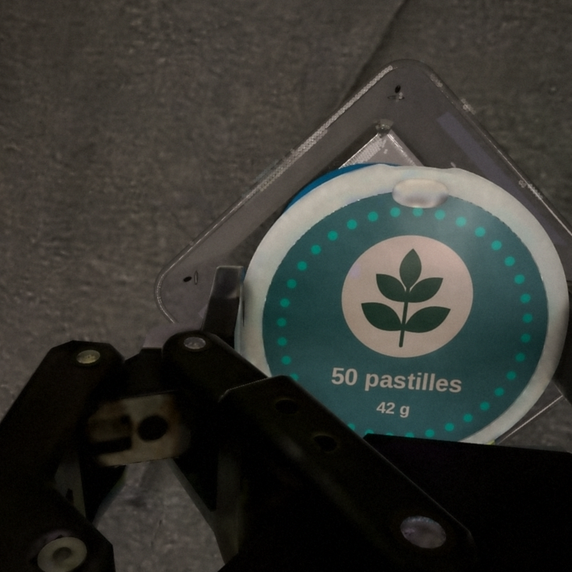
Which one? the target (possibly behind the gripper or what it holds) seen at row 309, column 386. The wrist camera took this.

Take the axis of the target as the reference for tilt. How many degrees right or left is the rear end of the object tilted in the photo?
5° right.
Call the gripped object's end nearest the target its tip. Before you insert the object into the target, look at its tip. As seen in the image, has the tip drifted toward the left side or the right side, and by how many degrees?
The left side, 5 degrees
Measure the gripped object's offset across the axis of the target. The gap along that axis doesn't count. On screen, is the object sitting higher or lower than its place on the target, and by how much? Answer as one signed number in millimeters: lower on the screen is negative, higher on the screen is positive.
+1.4 mm
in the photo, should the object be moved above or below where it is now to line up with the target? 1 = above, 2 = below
2
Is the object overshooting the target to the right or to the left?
right
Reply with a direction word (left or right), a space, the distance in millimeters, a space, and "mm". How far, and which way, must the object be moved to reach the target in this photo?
left 1.2 mm
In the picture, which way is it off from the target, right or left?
right
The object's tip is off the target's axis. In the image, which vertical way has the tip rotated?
Up
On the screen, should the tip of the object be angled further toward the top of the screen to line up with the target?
No
